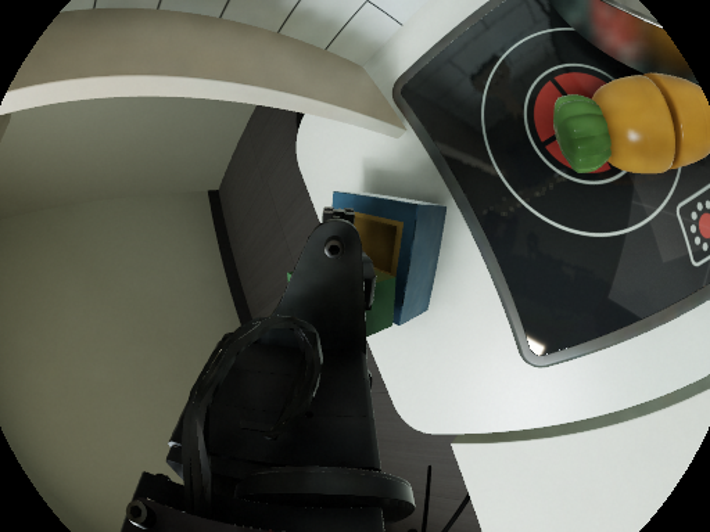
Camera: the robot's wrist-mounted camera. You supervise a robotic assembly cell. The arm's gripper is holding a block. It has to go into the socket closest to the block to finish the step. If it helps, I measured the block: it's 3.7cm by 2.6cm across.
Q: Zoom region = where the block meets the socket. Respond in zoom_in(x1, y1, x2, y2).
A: zoom_in(240, 180, 520, 460)
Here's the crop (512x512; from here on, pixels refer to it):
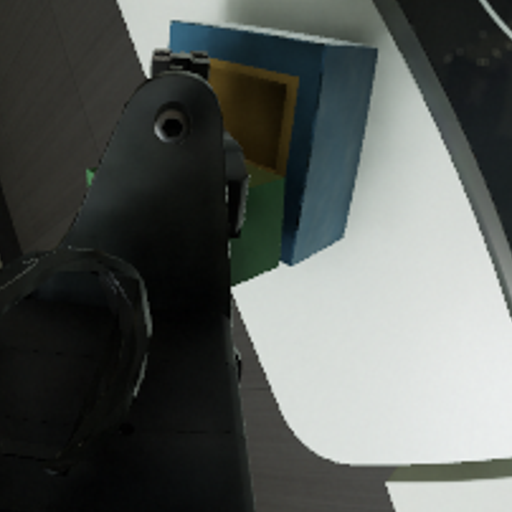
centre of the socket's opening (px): (227, 119)
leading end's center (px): (236, 203)
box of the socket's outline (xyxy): [180, 61, 287, 185]
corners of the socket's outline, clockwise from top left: (187, 61), (287, 84), (273, 185), (180, 147)
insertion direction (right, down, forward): [0.71, -0.15, 0.69]
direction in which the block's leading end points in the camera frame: [0.79, -0.17, 0.59]
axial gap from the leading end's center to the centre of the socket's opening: 7.0 mm
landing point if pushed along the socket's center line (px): (252, 198)
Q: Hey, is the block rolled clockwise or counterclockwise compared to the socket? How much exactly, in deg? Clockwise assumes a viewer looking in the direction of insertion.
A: counterclockwise, 4°
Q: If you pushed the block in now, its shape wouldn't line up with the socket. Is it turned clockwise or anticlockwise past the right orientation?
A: It's turned anticlockwise past it.
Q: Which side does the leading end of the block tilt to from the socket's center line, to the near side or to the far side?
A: near side
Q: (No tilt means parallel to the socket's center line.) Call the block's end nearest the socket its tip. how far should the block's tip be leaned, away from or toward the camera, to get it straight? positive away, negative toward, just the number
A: +8°
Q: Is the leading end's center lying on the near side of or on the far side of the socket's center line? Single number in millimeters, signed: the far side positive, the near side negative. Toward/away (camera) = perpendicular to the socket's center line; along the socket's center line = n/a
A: -2.5
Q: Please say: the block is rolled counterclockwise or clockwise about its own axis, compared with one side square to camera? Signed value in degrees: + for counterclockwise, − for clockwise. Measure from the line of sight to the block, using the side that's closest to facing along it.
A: -28
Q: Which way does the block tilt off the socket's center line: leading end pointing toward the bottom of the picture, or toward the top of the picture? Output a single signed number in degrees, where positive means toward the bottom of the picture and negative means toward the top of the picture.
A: 0
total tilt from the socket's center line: 8°
